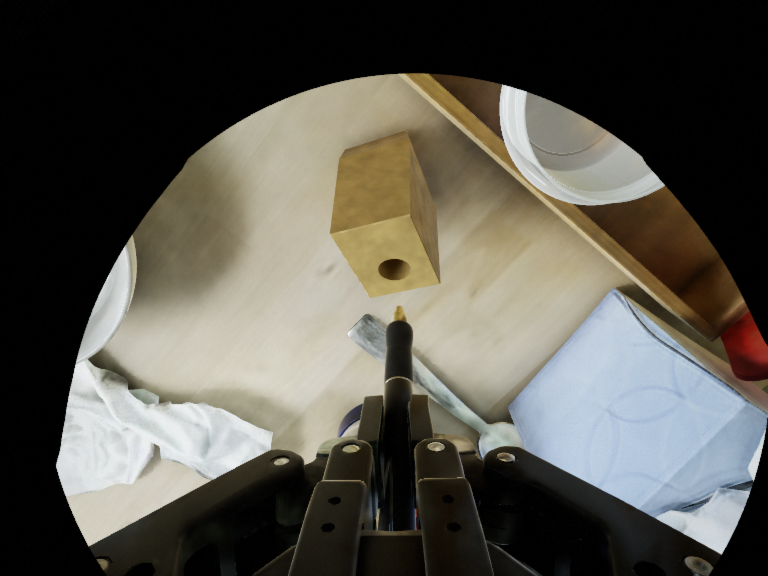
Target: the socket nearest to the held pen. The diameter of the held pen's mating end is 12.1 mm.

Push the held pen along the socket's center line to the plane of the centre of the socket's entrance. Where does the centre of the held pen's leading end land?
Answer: (399, 272)

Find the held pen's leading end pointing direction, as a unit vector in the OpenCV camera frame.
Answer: [0.03, -0.63, 0.78]

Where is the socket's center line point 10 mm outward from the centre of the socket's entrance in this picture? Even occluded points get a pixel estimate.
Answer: (394, 286)

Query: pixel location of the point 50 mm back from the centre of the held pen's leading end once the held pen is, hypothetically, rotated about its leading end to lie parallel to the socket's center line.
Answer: (399, 409)

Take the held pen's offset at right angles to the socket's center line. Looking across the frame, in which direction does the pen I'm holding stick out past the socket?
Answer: To the right.

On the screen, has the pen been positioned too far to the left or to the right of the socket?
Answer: It has been positioned too far to the right.

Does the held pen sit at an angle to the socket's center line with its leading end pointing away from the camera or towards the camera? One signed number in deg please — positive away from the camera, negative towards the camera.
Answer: 13

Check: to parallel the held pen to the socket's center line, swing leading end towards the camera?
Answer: yes

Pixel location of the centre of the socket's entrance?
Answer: (394, 269)

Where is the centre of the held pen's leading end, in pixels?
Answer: (399, 307)

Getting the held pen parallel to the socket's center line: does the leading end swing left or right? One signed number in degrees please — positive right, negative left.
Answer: 0

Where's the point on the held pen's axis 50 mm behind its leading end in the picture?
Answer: (398, 393)

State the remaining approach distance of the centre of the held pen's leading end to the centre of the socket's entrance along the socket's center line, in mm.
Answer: 20.7 mm

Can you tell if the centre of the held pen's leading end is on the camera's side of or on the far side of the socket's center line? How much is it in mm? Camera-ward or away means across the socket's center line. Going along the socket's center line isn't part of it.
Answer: far side, 2.2 mm

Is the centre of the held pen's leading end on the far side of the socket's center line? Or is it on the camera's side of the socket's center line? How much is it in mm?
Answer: far side, 2.2 mm

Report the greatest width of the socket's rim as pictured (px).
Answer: 33 px

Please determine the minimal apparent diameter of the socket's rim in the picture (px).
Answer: 21 px

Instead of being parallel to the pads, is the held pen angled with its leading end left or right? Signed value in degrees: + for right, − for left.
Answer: 0
